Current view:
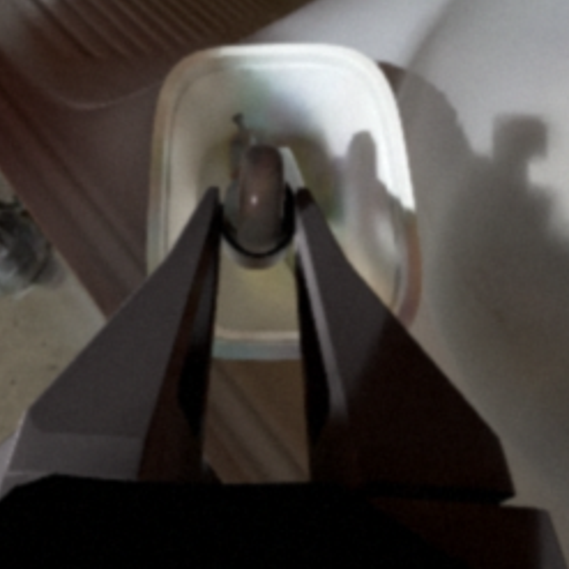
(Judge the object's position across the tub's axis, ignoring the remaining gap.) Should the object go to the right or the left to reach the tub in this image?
The right
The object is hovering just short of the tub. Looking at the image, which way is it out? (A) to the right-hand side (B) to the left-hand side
B
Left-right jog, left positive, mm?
-4 mm
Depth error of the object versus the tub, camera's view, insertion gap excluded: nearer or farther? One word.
nearer
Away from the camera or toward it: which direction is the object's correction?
Away from the camera.
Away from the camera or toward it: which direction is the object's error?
Toward the camera.
